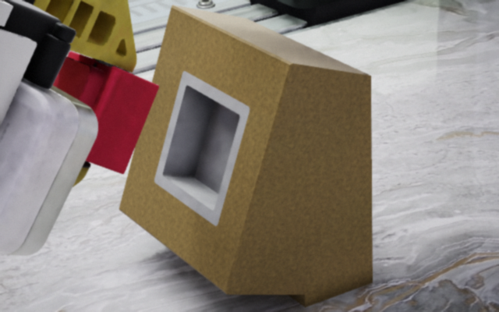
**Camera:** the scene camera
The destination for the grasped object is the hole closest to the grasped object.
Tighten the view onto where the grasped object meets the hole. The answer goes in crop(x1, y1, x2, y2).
crop(0, 40, 240, 280)
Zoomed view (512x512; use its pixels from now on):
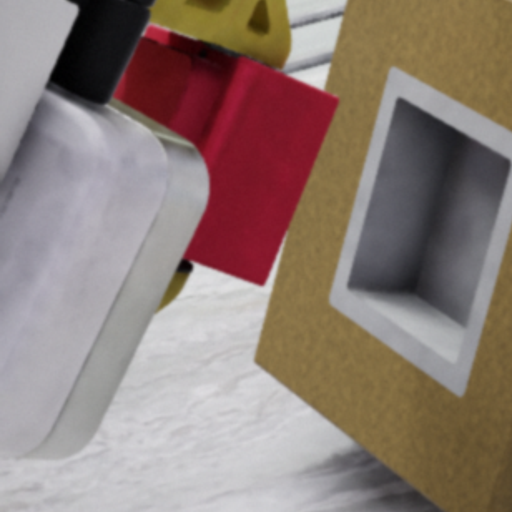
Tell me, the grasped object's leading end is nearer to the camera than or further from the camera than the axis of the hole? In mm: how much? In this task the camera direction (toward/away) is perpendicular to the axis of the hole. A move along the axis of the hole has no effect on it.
Nearer, 0.2 mm
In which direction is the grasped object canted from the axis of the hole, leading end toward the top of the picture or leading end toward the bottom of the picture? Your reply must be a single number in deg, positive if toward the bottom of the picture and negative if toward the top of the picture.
13
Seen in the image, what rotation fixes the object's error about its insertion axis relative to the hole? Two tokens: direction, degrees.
clockwise 7
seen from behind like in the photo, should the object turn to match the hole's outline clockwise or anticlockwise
clockwise
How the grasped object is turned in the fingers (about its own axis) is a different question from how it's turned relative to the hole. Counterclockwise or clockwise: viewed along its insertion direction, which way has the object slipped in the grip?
It has slipped counterclockwise in the grip.
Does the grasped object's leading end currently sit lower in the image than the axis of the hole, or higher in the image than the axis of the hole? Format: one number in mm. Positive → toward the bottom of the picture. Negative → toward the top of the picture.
-6.2
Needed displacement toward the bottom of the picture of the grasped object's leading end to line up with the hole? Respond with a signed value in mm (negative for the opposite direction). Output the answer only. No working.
6.2
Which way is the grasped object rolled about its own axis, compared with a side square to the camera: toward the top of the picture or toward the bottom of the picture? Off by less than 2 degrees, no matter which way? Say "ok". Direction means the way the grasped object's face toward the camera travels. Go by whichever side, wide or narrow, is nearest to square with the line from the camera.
ok
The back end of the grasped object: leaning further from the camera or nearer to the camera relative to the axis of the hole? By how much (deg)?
Nearer, 1 degree
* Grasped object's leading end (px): (253, 172)
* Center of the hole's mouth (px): (425, 227)
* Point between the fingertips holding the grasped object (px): (235, 169)
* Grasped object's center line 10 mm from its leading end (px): (202, 152)
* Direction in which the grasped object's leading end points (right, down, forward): [0.73, 0.30, 0.61]
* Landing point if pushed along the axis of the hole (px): (430, 191)
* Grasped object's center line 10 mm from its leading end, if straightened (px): (199, 166)
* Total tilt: 13 degrees
